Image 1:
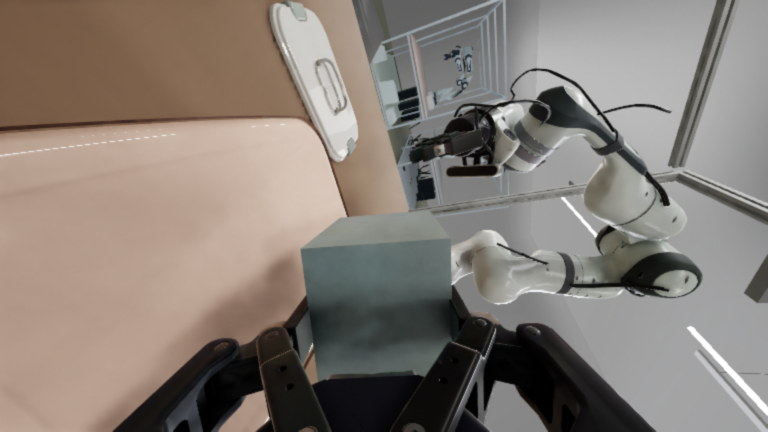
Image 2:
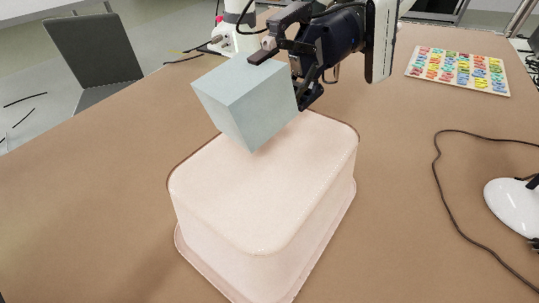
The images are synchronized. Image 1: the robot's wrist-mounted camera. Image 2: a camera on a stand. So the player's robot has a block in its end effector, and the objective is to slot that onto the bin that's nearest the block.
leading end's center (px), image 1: (331, 288)
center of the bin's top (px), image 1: (274, 251)
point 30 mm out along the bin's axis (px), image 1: (307, 247)
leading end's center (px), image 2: (256, 121)
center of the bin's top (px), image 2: (270, 154)
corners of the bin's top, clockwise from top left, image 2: (172, 179), (274, 101), (353, 132), (265, 248)
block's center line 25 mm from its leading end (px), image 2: (250, 108)
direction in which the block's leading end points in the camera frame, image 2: [0.27, 0.64, 0.72]
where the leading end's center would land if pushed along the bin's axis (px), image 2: (257, 143)
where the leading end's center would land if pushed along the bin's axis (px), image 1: (283, 290)
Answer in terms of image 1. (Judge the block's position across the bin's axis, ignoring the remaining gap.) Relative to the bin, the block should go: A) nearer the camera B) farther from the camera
A
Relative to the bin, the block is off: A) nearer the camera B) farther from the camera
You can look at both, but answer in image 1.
B
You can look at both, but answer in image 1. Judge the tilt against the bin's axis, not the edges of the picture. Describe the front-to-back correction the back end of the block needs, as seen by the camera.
Leaning toward the camera
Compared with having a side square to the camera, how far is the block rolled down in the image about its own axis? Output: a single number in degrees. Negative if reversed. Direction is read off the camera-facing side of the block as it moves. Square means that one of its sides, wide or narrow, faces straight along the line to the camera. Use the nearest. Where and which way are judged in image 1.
25.6
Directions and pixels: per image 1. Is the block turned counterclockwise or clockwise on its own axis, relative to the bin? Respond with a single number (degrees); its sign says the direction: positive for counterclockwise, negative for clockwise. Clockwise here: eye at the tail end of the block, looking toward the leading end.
-12.3
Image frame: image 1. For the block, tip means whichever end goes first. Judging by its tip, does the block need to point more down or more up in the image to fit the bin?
down
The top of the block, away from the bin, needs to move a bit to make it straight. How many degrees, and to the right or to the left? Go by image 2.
14.8° to the right
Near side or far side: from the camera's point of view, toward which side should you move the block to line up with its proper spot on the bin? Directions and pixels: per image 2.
Near side
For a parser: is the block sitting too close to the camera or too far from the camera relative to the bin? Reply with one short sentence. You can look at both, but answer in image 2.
It is too far from the camera.
